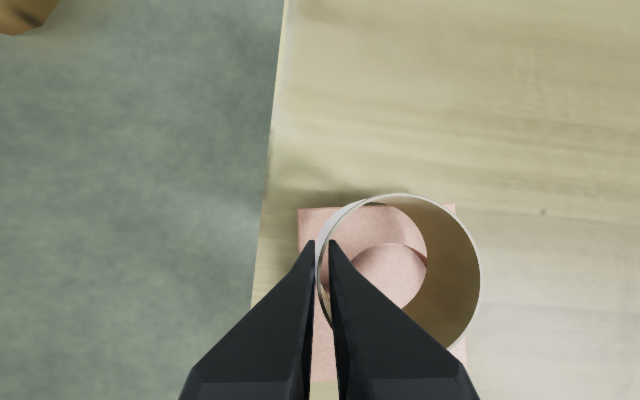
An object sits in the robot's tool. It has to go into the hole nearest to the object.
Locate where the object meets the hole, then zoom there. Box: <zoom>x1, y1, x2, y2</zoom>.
<zoom>200, 50, 510, 360</zoom>
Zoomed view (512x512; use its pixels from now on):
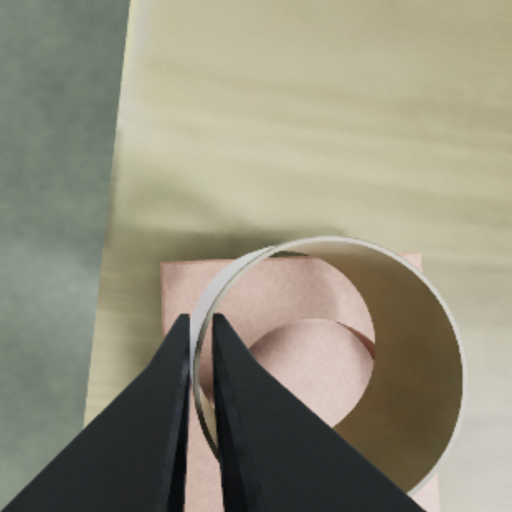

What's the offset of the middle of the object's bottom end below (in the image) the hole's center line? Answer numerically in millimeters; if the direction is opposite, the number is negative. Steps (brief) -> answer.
Leading end at (284, 344), hole at (315, 409)
Gap along the axis ≈ 15.7 mm
Pushed straight in, it lands at (274, 337)
Its miss has a component of 72.7 px toward the top of the picture
Scale that way ≈ 2.26 px/mm
Offset = 72.7 / 2.26 = 32.2 mm
So: -32.2

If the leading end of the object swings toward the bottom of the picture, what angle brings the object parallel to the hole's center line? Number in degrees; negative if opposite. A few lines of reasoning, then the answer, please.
Leading end at (284, 344)
30 mm back along its center line: (310, 360)
If it were straight, that would be at (310, 362)
The difference has a component of 1.3 px toward the top of the picture
At about 3.08 px/mm, that's 1.3 / 3.08 = 0.4 mm
Its rear end leans asin(0.4 / 30) = 1° that way, so its leading end points toward the bottom of the picture
So: -1

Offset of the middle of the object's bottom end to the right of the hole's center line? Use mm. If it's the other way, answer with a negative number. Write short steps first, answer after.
Leading end at (284, 344), hole at (315, 409)
Gap along the axis ≈ 15.7 mm
Pushed straight in, it lands at (274, 337)
Its miss has a component of 39.5 px to the left
Scale that way ≈ 2.18 px/mm
Offset = 39.5 / 2.18 = 18.1 mm
So: -18.1
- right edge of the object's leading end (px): (378, 343)
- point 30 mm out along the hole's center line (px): (344, 439)
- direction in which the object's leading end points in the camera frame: [-0.06, 0.08, 1.00]
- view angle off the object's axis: 19°
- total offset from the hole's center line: 36.9 mm
